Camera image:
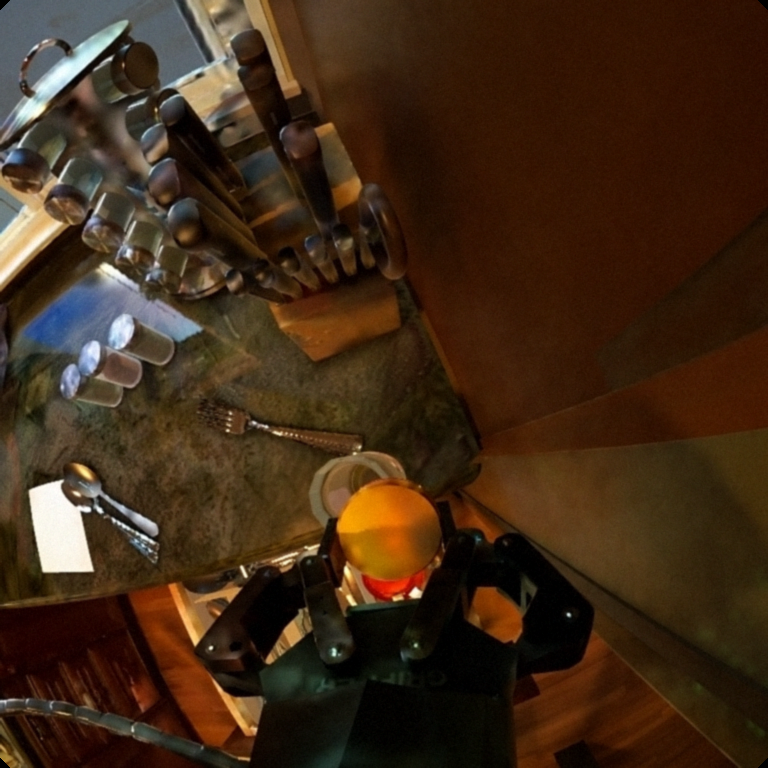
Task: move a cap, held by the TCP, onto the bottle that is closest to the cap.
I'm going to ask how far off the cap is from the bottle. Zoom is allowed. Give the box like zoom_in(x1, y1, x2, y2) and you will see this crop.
zoom_in(260, 410, 530, 680)
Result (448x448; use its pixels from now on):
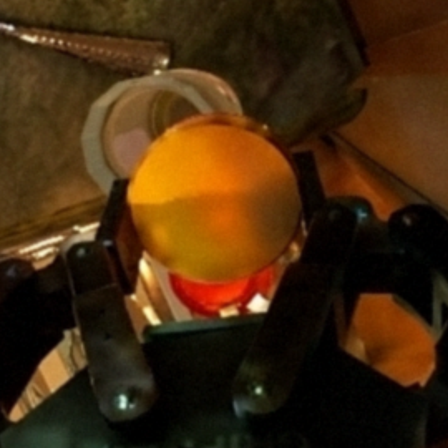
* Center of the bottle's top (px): (147, 144)
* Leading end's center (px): (218, 189)
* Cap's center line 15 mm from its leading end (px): (215, 199)
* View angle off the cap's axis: 13°
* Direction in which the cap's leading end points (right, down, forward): [0.08, 0.16, 0.98]
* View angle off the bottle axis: 12°
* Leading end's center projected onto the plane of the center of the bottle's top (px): (219, 186)

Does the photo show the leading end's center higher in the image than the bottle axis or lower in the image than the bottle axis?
Lower

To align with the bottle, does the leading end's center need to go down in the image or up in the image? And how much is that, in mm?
14.2 mm up
